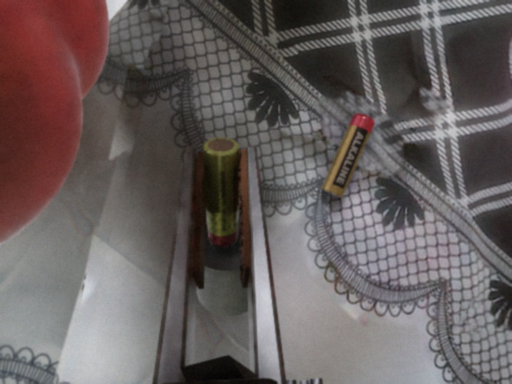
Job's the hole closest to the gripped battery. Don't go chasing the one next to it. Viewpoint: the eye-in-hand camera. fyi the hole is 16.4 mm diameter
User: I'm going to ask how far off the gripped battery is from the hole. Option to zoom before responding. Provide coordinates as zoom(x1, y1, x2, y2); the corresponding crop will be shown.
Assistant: zoom(110, 160, 280, 330)
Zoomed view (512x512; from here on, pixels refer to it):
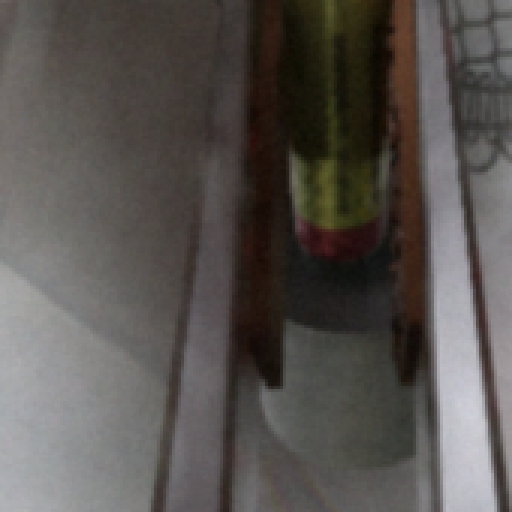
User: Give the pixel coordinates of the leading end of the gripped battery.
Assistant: (341, 242)
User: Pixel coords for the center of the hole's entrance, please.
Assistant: (354, 248)
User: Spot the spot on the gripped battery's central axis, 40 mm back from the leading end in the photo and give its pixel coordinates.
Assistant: (336, 22)
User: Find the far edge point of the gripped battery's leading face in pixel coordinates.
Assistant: (339, 215)
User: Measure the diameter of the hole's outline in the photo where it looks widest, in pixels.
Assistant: 105 px
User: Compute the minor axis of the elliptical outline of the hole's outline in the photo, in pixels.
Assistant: 76 px
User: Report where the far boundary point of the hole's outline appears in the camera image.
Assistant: (352, 211)
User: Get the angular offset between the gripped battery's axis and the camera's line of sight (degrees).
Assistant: 46°
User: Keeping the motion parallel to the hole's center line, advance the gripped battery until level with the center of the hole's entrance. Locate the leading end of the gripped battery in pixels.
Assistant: (341, 253)
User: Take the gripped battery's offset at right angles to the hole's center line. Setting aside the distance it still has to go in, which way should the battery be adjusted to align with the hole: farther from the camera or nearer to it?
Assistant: Farther
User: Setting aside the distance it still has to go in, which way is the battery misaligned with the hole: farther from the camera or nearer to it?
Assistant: Nearer
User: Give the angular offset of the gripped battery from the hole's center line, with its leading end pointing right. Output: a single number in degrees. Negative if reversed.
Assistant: -1
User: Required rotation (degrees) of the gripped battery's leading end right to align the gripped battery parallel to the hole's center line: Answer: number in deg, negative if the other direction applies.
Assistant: 1
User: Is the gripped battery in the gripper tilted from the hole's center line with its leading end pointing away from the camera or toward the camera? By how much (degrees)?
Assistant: Toward, 1°
